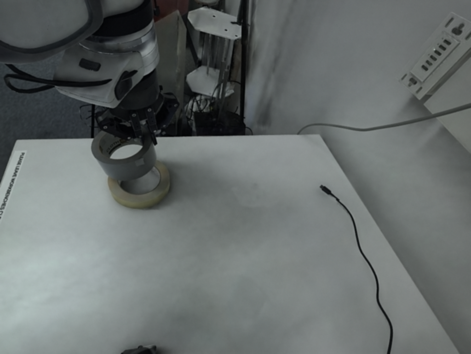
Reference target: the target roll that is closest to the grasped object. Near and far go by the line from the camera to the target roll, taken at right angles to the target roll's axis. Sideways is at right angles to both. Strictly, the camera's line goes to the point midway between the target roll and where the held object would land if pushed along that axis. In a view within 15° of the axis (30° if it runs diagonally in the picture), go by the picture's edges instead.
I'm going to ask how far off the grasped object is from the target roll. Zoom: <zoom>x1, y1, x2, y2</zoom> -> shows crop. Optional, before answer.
<zoom>70, 130, 190, 250</zoom>
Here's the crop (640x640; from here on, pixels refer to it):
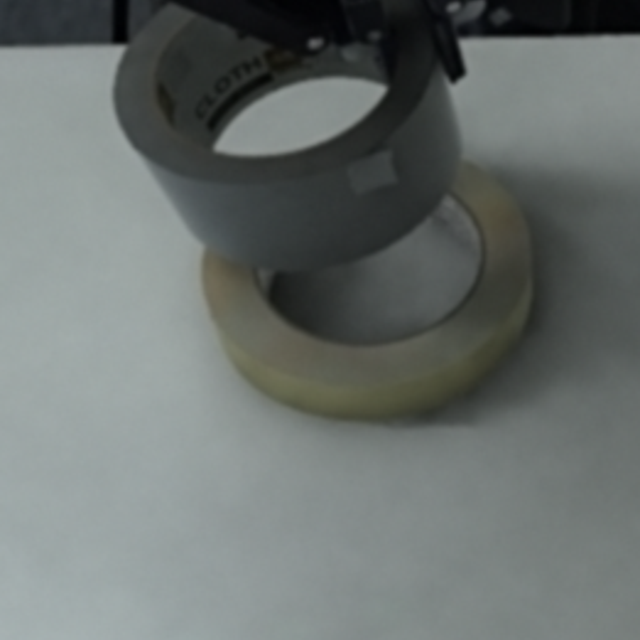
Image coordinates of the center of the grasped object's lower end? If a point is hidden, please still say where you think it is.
(320,156)
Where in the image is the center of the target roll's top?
(372,254)
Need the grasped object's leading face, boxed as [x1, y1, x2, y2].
[171, 54, 462, 271]
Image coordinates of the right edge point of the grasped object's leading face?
(460,124)
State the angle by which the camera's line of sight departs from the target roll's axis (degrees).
37°
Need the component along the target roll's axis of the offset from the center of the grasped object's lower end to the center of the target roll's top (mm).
26.2 mm
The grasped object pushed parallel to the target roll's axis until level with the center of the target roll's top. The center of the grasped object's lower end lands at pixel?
(329,200)
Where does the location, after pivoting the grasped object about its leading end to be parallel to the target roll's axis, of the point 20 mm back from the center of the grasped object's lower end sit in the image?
(313,119)
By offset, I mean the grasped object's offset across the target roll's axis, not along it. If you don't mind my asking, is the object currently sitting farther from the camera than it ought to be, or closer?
farther
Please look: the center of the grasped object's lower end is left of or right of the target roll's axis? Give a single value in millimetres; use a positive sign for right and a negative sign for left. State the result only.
-11.5
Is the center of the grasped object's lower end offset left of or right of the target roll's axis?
Left
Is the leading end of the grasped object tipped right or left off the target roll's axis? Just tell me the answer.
Right
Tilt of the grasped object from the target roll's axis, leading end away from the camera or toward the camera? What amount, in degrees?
0°
